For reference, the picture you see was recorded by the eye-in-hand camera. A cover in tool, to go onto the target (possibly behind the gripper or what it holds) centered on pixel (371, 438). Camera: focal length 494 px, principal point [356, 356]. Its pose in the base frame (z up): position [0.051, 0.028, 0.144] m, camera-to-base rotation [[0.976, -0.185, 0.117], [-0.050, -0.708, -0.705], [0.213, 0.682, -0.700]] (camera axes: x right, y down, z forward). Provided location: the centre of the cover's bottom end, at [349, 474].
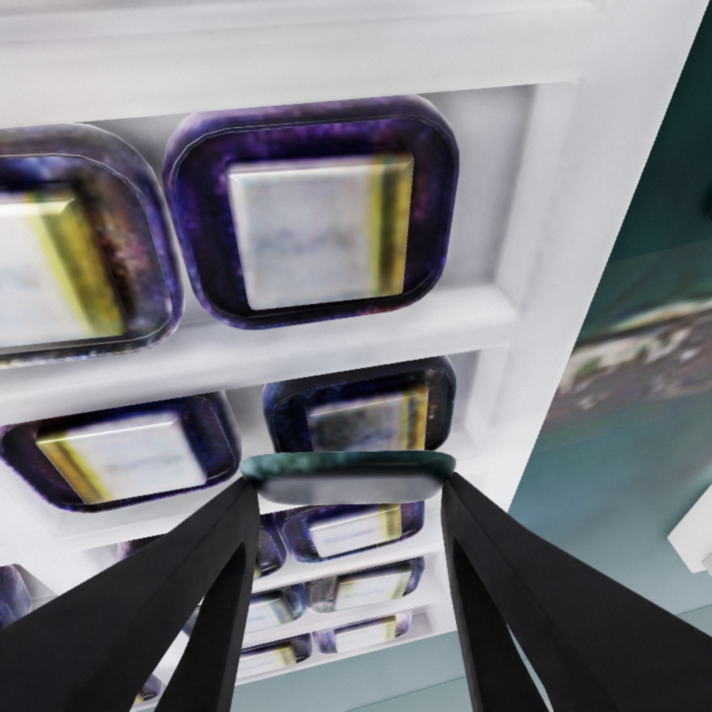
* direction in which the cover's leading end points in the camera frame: [-0.02, -0.89, 0.45]
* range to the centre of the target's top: 12.4 cm
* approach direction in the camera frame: [-0.21, -0.68, 0.70]
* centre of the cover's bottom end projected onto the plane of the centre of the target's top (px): [341, 441]
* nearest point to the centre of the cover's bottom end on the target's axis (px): [381, 470]
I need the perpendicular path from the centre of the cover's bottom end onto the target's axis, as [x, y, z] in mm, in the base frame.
[7.6, -1.3, 0.0]
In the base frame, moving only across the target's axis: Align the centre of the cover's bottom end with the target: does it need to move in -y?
yes
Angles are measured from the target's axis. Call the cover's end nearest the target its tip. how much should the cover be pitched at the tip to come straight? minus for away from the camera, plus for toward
-18°
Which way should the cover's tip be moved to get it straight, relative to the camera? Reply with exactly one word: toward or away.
away
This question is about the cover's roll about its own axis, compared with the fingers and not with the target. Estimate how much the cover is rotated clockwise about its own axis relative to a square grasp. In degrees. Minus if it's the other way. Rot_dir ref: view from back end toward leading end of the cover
0
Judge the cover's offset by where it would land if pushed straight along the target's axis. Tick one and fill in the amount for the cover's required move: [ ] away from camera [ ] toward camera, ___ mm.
Away from camera, 2.1 mm
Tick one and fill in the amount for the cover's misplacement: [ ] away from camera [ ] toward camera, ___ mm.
Toward camera, 2.1 mm
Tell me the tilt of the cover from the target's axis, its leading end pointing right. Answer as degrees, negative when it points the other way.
13
